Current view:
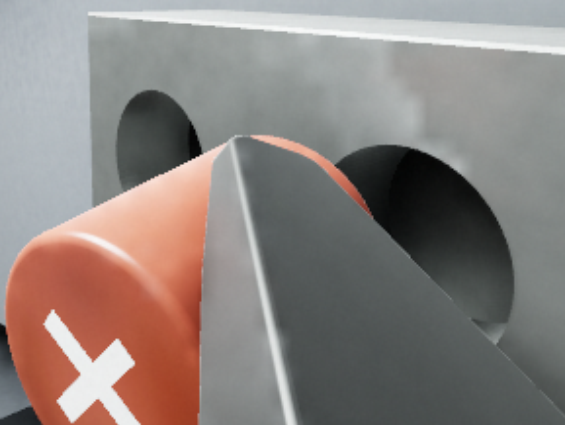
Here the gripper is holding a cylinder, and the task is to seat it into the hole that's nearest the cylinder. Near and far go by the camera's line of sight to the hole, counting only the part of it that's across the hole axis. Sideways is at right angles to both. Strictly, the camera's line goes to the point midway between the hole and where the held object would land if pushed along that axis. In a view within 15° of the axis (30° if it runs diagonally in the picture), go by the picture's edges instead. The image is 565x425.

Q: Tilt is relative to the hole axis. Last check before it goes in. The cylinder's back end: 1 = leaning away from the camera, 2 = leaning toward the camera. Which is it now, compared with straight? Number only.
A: 2
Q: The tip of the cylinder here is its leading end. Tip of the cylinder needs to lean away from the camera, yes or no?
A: No
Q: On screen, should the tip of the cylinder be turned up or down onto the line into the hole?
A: down
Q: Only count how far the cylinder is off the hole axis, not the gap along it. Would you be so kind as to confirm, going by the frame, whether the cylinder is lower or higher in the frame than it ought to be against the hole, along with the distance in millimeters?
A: Higher, 7 mm
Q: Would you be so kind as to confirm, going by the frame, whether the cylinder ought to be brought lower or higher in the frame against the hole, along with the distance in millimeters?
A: Lower, 7 mm
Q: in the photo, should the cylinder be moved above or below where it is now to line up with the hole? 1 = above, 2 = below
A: 2
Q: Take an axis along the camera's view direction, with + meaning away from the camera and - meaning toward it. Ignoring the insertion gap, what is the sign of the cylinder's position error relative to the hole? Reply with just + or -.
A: +
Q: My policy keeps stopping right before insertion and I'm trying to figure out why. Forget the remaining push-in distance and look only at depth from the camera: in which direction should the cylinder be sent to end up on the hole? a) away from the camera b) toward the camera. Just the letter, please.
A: b
